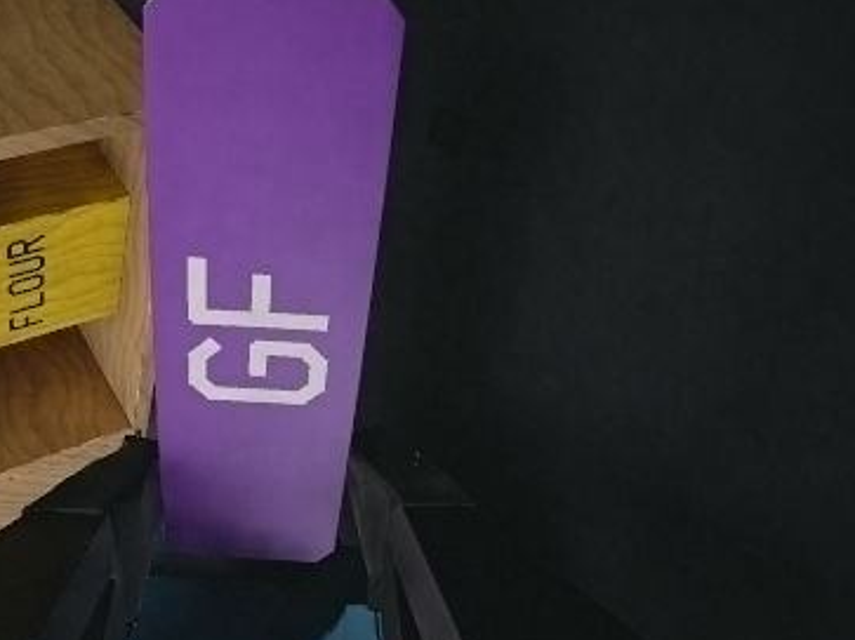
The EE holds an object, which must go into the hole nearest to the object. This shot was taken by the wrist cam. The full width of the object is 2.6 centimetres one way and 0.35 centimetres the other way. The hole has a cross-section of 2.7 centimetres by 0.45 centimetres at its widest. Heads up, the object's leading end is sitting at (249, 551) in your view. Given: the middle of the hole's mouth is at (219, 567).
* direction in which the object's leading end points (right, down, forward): [-0.04, 0.74, 0.67]
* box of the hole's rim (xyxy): [135, 552, 302, 581]
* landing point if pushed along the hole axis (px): (248, 580)
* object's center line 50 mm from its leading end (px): (262, 269)
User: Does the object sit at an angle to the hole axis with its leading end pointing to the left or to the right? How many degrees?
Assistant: left, 1°
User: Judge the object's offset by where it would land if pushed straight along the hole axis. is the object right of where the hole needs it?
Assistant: yes
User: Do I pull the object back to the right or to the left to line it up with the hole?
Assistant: left
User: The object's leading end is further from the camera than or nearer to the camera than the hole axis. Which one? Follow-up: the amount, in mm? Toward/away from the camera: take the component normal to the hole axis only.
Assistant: nearer, 2.8 mm
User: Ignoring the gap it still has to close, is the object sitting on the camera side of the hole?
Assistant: Yes
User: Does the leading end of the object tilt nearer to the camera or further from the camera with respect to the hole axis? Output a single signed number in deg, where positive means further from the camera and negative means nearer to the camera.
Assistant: +3
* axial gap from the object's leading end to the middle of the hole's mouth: 7.0 mm
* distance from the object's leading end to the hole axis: 5.5 mm
